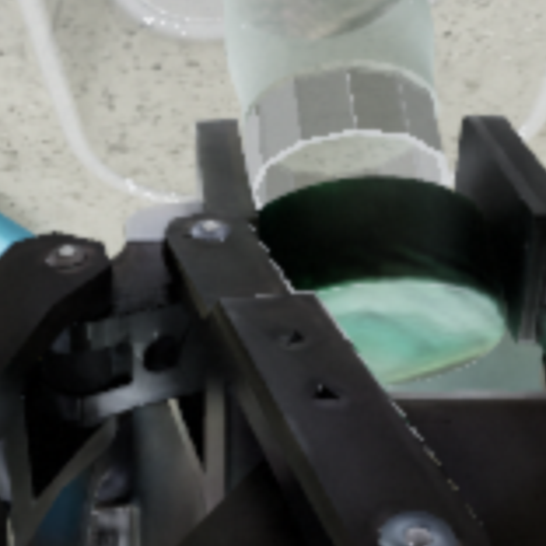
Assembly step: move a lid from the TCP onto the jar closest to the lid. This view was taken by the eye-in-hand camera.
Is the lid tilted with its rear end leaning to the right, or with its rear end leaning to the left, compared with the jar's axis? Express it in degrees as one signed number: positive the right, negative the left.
0
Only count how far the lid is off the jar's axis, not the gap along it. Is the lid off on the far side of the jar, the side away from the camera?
No
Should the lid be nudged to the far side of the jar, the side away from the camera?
Yes
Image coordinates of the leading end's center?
[357, 242]
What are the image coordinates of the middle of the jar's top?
[348, 188]
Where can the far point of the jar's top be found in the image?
[356, 236]
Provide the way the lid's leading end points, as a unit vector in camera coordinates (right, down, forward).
[0.01, -0.80, 0.60]
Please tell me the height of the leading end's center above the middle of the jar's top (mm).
16.2 mm
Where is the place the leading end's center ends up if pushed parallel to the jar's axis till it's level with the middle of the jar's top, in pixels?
[345, 162]
